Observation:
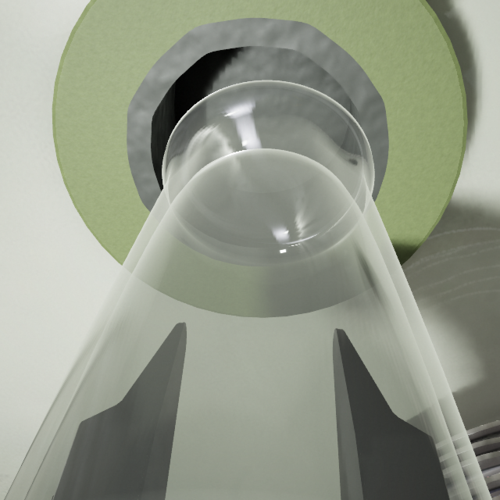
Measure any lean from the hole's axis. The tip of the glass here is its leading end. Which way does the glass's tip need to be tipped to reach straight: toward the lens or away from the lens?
Away from the lens, by 11.8°.

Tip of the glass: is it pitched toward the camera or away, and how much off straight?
Toward, 11.8°

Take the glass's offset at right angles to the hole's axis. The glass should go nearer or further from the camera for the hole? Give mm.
Nearer, 3 mm.

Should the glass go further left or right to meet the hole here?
left

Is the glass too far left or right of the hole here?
right

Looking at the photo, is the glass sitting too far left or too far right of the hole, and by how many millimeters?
Too far right, 4 mm
